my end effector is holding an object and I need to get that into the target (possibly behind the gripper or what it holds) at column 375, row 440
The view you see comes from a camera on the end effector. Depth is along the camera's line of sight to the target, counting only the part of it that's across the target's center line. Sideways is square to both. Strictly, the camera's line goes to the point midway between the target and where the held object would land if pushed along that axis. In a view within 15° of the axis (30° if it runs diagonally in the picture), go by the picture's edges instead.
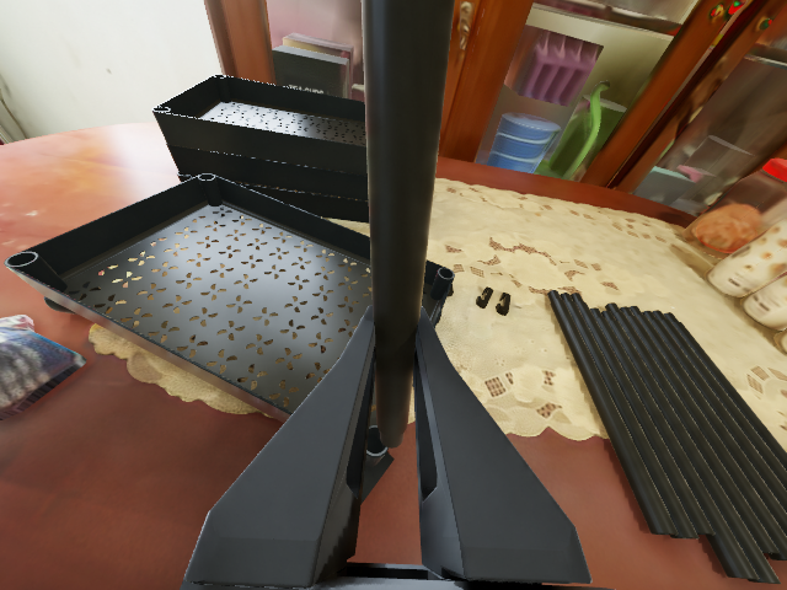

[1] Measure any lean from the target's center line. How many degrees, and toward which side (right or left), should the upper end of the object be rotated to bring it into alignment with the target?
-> 12° to the right

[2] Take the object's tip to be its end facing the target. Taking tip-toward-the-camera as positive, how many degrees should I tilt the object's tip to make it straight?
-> -5 degrees

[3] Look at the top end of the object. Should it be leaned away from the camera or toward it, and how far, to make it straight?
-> Toward the camera, 5 degrees

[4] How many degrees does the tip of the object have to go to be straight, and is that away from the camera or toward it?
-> 5°, away from the camera

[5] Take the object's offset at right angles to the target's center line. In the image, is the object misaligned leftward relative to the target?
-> No

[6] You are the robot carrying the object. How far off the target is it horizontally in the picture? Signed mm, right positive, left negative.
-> +7.3 mm

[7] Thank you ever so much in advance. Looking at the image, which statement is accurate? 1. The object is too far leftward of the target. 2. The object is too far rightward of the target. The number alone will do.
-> 2
